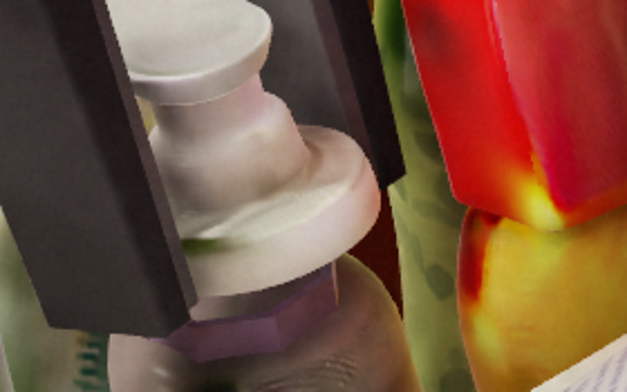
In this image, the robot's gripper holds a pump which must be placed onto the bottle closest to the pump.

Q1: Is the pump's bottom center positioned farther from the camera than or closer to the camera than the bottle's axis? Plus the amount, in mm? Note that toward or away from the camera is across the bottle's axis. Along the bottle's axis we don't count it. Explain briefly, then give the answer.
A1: Bottom at [259, 235], bottle at [232, 267]
Gap along the axis ≈ 6.6 mm
Pushed straight on, it lands at [268, 279]
Its miss has a component of 19.1 px closer to the camera
Scale that way ≈ 4.37 px/mm
Offset = 19.1 / 4.37 = 4.4 mm
So: Closer, 4.4 mm
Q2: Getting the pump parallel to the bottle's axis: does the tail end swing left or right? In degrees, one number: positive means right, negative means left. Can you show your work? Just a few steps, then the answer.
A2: Bottom at [259, 235]
20 mm back along its center line: [214, 90]
If it were straight, that would be at [231, 95]
The difference has a component of 16.5 px left
At about 8.39 px/mm, that's 16.5 / 8.39 = 2.0 mm
Its tail end leans asin(2.0 / 20) = 6° that way, so its bottom points right
So: 6
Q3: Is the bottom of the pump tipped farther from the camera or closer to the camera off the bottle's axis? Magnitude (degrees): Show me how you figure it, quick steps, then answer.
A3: If it were straight, the pump would be seen about 58° from end-on
It's seen about 64° from end-on
Its tail end leans 64 - 58 = 6° farther from the camera, so its bottom points closer to the camera
So: Closer, 6°
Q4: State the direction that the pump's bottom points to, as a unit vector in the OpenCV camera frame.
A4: [0.24, 0.84, 0.49]
